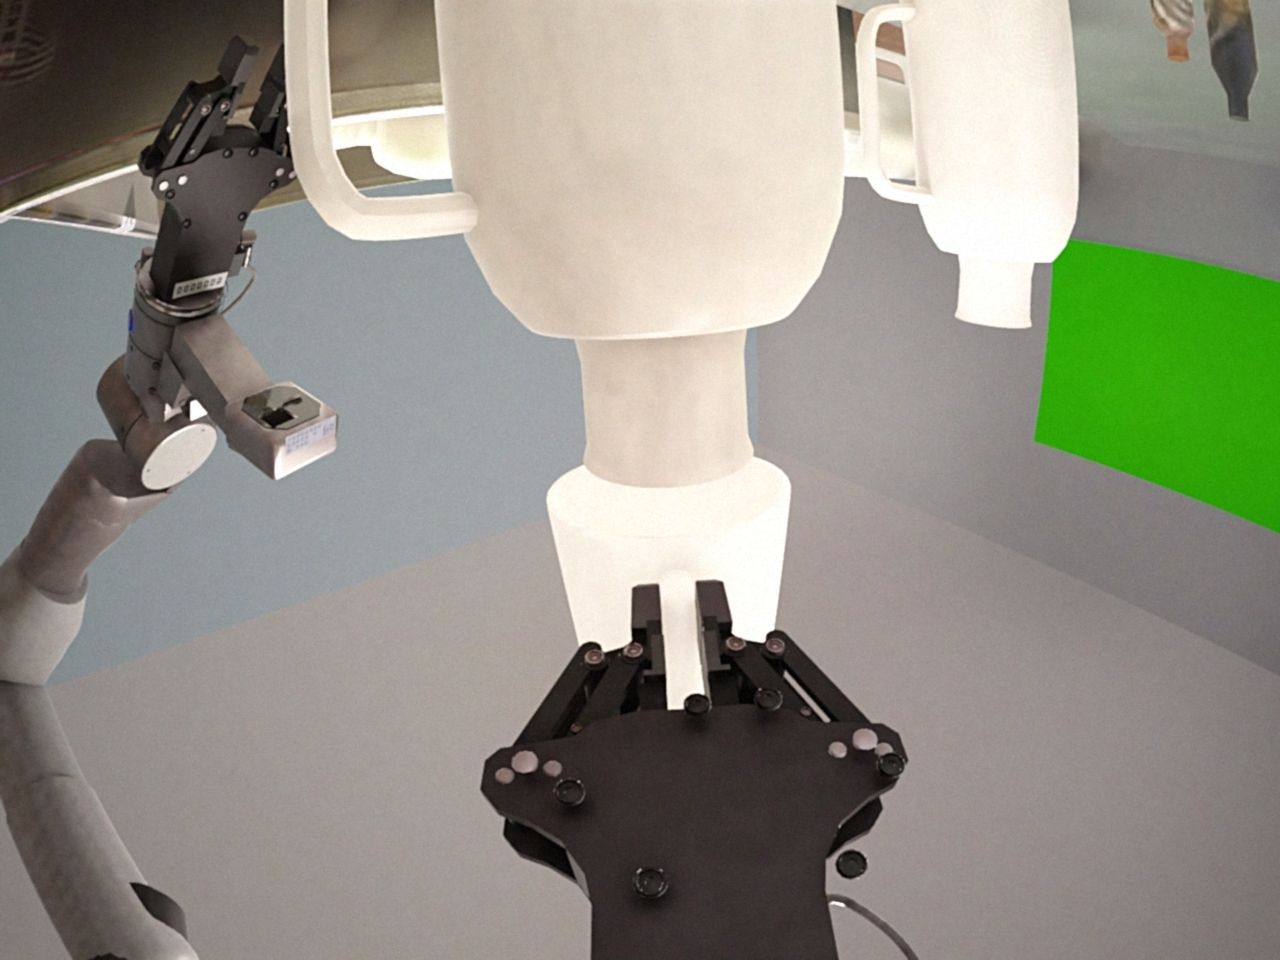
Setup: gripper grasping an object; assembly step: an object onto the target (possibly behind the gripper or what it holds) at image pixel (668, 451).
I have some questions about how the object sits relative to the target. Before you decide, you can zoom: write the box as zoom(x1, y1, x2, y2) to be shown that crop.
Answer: zoom(450, 420, 860, 830)
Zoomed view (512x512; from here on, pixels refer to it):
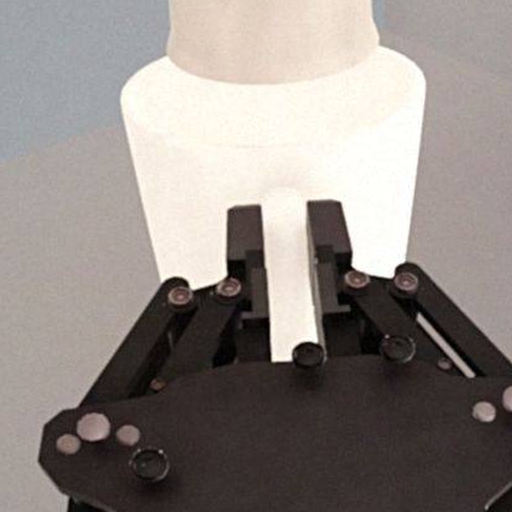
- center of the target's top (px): (272, 39)
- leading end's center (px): (272, 81)
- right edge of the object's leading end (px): (421, 72)
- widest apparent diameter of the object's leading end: 303 px
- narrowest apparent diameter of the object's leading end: 112 px
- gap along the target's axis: 13.7 mm
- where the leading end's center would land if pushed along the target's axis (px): (269, 38)

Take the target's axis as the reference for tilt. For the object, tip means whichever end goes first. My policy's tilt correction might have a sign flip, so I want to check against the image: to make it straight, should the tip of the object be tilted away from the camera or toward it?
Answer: The tip should be tilted toward the camera.

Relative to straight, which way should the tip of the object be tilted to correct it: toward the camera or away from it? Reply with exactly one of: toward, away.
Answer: toward
